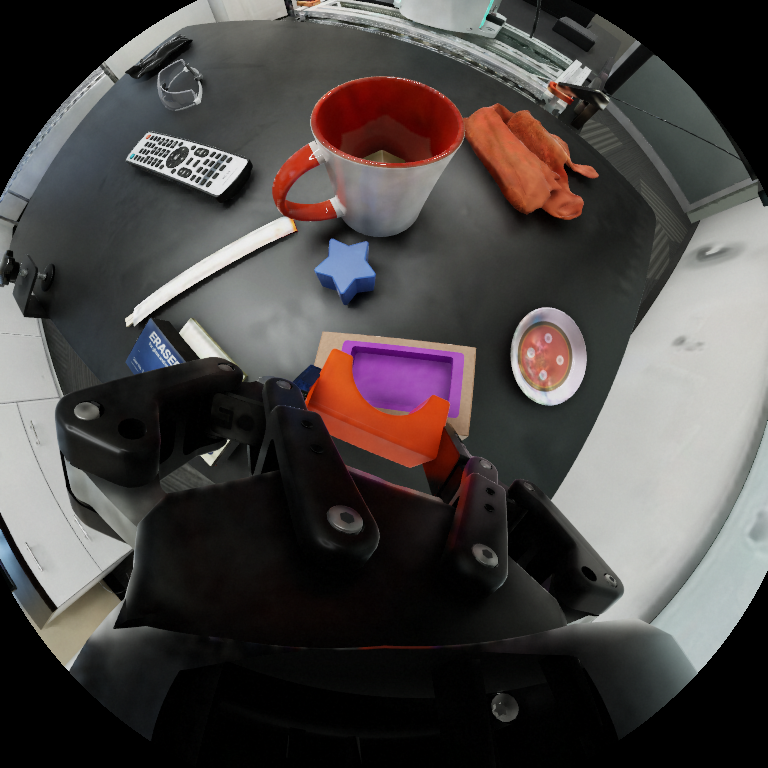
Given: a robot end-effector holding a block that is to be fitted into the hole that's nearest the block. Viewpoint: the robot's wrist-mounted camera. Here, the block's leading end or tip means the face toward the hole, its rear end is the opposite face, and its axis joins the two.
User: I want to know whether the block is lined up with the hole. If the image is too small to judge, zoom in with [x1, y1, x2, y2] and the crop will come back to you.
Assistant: [220, 300, 490, 570]
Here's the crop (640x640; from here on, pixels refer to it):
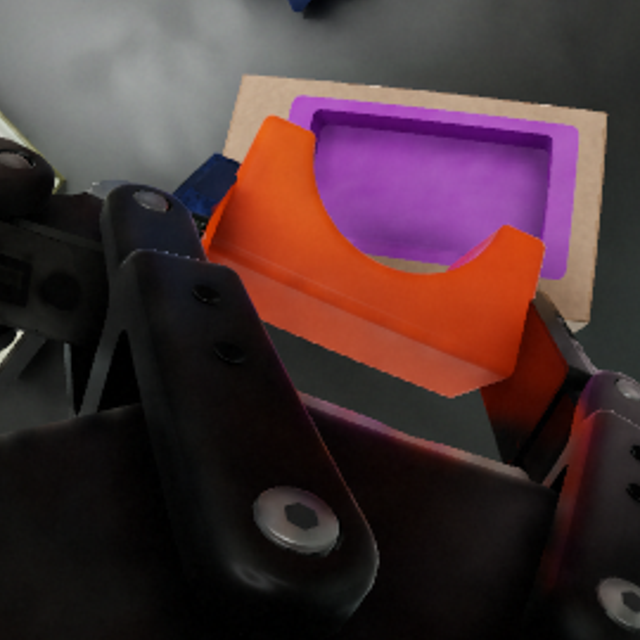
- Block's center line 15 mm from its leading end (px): (368, 267)
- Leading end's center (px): (347, 288)

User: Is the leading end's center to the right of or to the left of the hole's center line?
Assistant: Left

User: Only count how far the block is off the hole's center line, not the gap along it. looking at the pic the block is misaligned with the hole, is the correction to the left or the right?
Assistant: to the right

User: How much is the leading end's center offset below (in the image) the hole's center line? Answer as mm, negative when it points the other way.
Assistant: 32

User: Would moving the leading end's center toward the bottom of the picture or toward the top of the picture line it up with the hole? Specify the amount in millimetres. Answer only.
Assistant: Up, 32 mm
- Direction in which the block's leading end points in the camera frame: [-0.32, 0.39, 0.86]

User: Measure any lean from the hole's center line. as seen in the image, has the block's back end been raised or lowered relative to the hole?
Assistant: it's been raised.

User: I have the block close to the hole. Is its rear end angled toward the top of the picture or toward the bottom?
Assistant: Top
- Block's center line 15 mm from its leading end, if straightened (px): (333, 276)
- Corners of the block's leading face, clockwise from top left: (246, 174), (485, 283), (452, 400), (191, 290)
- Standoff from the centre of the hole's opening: 26 mm
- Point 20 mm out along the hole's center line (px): (415, 156)

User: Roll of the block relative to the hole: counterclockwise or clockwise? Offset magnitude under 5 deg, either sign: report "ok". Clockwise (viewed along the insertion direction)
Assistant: Clockwise

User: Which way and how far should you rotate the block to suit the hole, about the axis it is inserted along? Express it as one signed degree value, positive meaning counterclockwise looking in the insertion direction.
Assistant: +10°
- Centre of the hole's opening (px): (422, 182)
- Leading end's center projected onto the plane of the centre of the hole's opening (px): (365, 304)

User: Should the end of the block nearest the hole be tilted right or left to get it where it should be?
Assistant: right

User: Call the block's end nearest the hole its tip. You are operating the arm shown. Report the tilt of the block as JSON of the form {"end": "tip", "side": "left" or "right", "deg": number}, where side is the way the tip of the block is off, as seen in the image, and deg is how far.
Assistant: {"end": "tip", "side": "left", "deg": 26}
